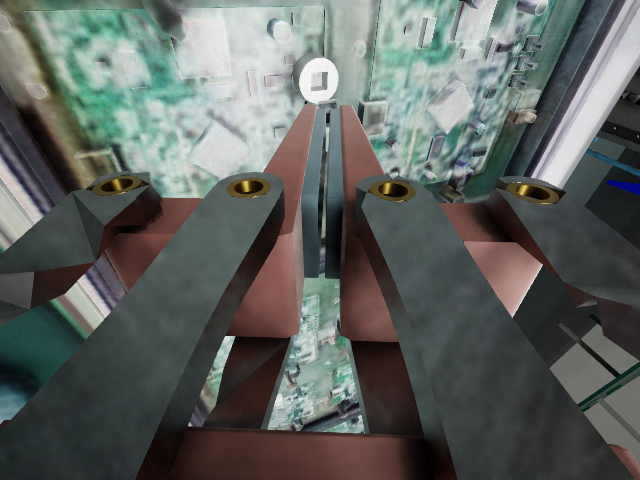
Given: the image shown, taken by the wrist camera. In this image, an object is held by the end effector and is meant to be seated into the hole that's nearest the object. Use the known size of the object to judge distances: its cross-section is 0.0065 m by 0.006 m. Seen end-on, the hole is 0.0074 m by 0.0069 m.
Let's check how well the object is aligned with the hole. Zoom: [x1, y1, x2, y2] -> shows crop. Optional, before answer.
[270, 20, 390, 140]
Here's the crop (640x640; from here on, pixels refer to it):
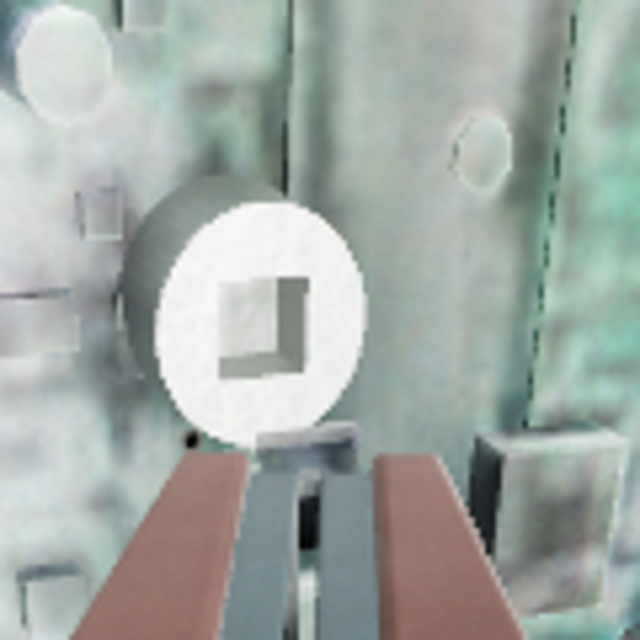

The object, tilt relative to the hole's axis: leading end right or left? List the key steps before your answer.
Leading end at (312, 468)
10 mm back along its center line: (309, 520)
If it were straight, that would be at (375, 521)
The difference has a component of 61.3 px left
At about 15.36 px/mm, that's 61.3 / 15.36 = 4.0 mm
Its tail end leans asin(4.0 / 10) = 24° that way, so its leading end points right
Final answer: right

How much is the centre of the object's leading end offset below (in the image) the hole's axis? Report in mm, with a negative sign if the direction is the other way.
1.7

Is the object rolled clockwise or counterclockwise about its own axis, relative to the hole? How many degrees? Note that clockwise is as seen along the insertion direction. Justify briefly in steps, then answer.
Across its leading end, its midline runs from (262, 474) to (362, 461)
Matched to the hole, that would run from (262, 467) to (362, 468)
So it's rolled about 8° counterclockwise
Final answer: 8 degrees counterclockwise
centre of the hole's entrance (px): (262, 329)
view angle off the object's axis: 17 degrees
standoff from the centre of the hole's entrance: 24.8 mm
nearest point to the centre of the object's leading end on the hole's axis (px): (400, 429)
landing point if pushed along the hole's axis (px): (186, 362)
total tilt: 24 degrees
